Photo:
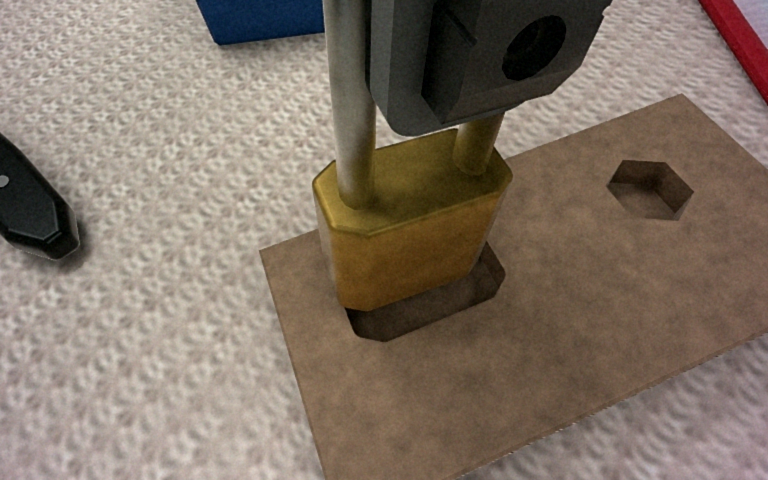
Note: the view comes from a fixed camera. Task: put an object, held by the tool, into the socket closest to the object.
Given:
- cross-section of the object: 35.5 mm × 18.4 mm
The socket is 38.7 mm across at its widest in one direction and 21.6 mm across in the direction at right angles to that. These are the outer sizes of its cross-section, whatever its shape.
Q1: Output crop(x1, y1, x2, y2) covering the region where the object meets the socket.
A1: crop(220, 100, 560, 440)
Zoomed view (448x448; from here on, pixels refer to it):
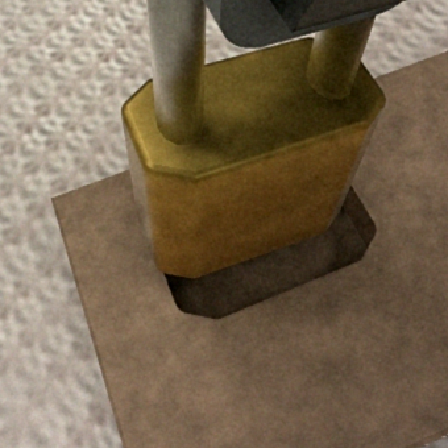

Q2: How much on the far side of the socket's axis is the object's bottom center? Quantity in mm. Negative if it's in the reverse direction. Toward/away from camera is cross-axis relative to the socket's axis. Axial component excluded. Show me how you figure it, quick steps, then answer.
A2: Bottom at (240, 213), socket at (264, 237)
Gap along the axis ≈ 2.6 mm
Pushed straight in, it lands at (240, 220)
Its miss has a component of 18.0 px to the far side
Scale that way ≈ 4.92 px/mm
Offset = 18.0 / 4.92 = 3.7 mm
Answer: +3.7

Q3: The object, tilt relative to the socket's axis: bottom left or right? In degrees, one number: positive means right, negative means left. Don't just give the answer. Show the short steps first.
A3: Bottom at (240, 213)
30 mm back along its center line: (255, 107)
If it were straight, that would be at (231, 113)
The difference has a component of 23.5 px right
At about 7.27 px/mm, that's 23.5 / 7.27 = 3.2 mm
Its rear end leans asin(3.2 / 30) = 6° that way, so its bottom points left
Answer: -6

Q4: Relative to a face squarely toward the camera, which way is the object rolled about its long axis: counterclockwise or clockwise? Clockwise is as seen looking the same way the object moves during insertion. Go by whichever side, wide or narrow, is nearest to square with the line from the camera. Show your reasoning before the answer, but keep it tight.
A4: Across its bottom, its midline runs from (146, 245) to (326, 184)
Square to the camera, that would run from (143, 200) to (338, 227)
So it's rolled about 30° counterclockwise
Answer: Counterclockwise

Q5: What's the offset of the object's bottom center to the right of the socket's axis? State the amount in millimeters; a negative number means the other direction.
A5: -4.3

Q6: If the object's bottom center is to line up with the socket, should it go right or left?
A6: Right

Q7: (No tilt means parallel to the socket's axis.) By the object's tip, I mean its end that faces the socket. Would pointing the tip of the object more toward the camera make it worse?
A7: Yes

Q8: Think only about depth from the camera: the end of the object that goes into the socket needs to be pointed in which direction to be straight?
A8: Away from the camera
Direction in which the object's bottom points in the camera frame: [-0.03, 0.53, 0.85]
